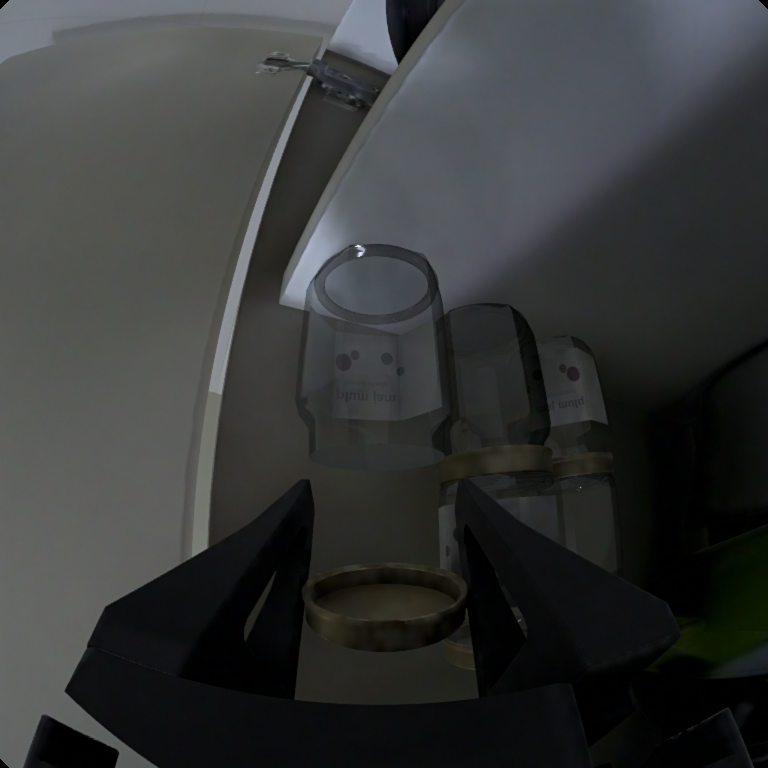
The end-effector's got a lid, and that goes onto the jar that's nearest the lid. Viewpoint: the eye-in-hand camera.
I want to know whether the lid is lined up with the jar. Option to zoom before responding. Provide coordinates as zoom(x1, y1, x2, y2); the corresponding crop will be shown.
zoom(220, 390, 520, 690)
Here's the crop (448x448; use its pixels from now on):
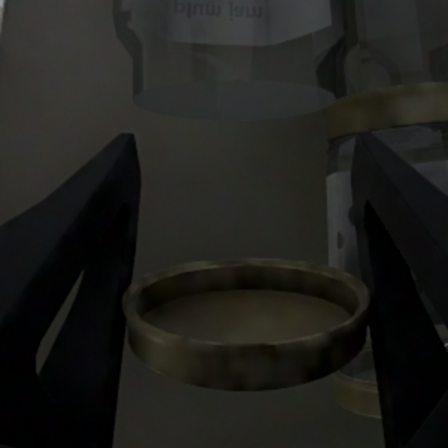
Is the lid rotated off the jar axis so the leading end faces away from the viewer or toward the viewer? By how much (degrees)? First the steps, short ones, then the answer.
If it were straight, the lid would be seen about 98° from end-on
It's seen about 111° from end-on
Its back end leans 111 - 98 = 13° away from the viewer, so its leading end points toward the viewer
Answer: Toward, 13°
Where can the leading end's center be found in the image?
(246, 292)
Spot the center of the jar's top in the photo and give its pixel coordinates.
(234, 104)
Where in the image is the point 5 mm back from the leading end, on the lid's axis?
(247, 315)
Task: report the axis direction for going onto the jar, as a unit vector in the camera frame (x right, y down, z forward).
[-0.01, -0.92, 0.39]
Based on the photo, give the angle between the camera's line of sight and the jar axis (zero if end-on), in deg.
79°
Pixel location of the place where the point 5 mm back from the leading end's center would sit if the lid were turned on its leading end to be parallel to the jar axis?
(247, 317)
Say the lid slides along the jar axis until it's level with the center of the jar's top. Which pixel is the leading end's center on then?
(245, 104)
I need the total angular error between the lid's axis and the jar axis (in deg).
13°
